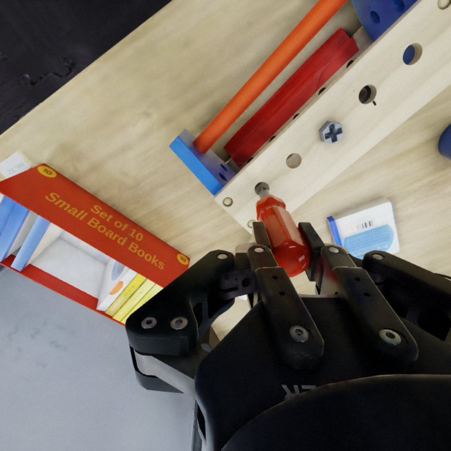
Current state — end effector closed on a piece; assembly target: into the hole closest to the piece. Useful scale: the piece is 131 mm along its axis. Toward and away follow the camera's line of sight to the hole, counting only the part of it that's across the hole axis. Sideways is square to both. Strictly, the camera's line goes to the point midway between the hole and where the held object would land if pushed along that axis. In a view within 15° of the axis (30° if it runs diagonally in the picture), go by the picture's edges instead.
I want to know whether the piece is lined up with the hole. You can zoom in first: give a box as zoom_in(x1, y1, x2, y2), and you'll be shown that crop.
zoom_in(240, 150, 340, 250)
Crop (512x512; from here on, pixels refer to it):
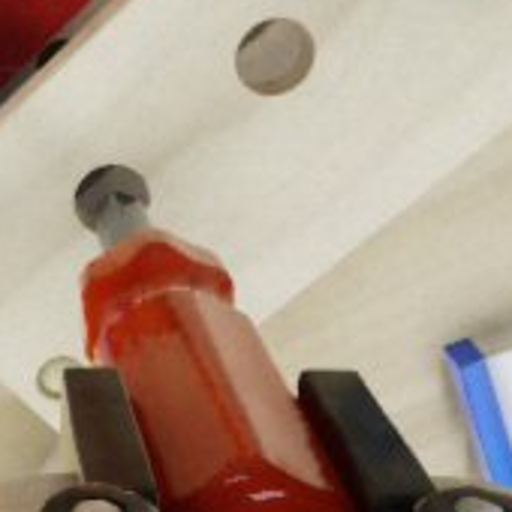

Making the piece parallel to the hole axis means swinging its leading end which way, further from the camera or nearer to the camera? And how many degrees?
3° nearer
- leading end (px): [113, 201]
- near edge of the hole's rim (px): [100, 167]
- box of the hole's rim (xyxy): [74, 165, 149, 234]
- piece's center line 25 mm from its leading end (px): [129, 243]
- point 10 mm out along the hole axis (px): [118, 218]
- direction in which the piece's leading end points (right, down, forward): [0.01, -0.44, 0.90]
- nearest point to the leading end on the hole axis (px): [112, 202]
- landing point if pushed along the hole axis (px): [112, 199]
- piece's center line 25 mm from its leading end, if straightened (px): [129, 250]
